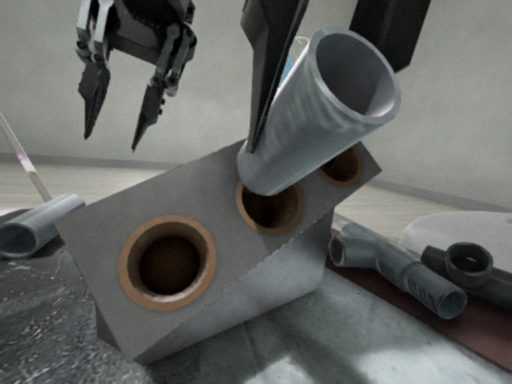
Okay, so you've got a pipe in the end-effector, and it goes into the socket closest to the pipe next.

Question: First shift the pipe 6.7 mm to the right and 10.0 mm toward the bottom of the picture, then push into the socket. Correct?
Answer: Not yet. Swing the pipe's rear end 2.5 degrees toward the top of the picture, pivoting on its leading end. Then make that move, and slide it straight in.
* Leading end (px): [263, 167]
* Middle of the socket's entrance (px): [271, 198]
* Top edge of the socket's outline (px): [270, 170]
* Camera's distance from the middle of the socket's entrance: 10.4 cm
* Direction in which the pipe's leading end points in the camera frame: [-0.35, 0.28, 0.89]

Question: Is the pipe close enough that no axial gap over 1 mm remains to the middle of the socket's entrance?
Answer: No
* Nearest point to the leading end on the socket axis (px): [279, 191]
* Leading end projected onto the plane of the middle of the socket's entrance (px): [257, 175]
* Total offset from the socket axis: 12.0 mm
